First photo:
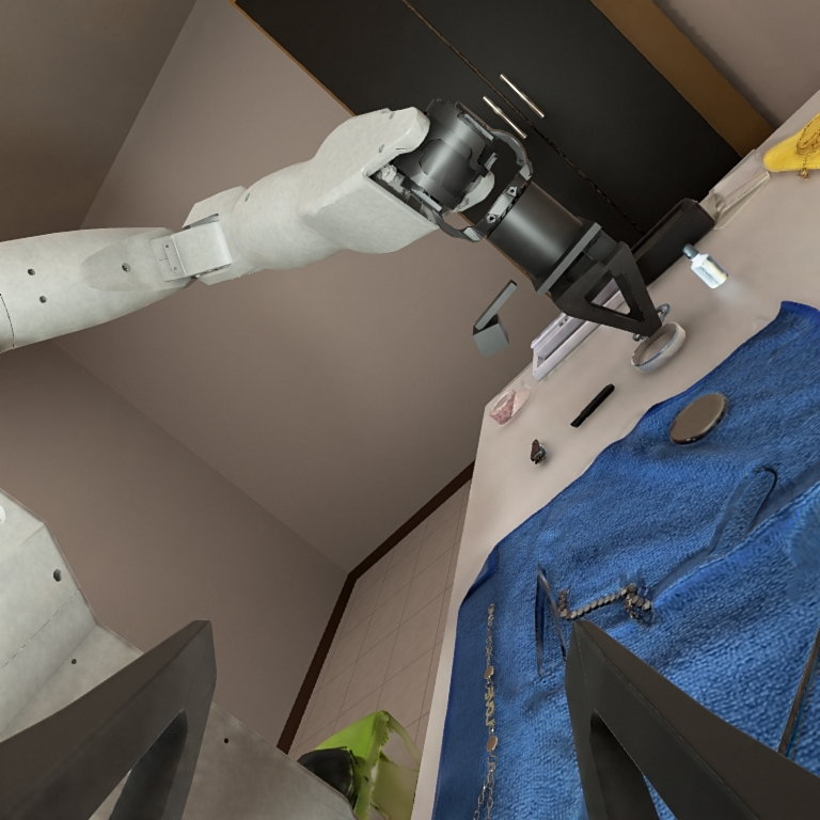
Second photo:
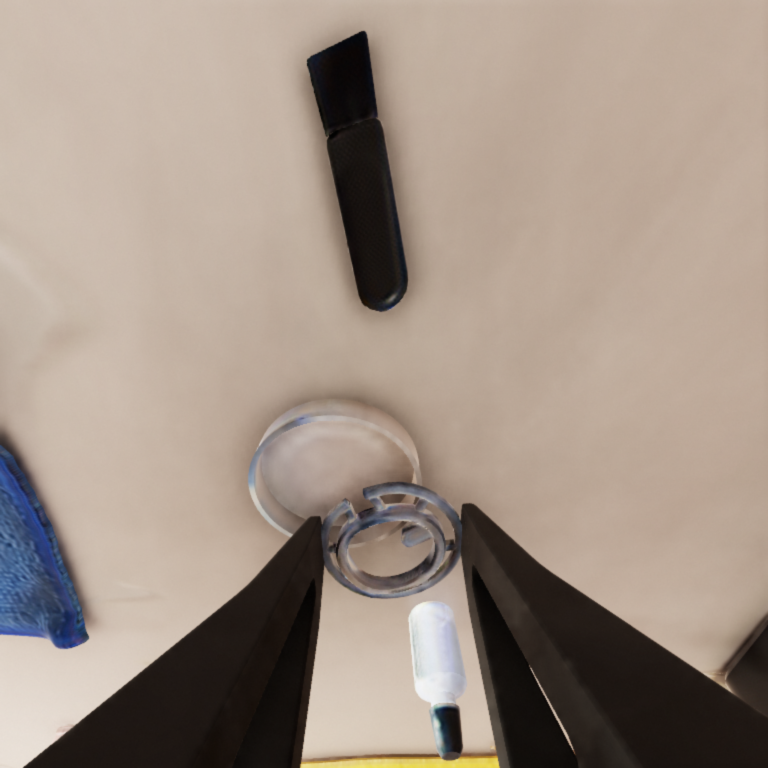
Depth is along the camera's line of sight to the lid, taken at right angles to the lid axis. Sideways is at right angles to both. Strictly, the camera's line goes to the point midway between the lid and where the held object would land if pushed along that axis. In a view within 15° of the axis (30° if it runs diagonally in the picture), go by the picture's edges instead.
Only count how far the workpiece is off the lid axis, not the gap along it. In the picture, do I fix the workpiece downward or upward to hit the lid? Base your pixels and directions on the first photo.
Fix it downward in the picture.

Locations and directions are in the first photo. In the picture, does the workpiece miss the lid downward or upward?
It misses upward in the picture.

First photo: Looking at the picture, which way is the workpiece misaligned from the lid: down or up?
Up

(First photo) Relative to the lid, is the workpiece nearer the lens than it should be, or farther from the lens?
Farther

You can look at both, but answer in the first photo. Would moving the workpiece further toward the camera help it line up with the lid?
Yes

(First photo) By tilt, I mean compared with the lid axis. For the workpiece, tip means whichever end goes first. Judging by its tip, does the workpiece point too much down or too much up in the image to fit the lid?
up
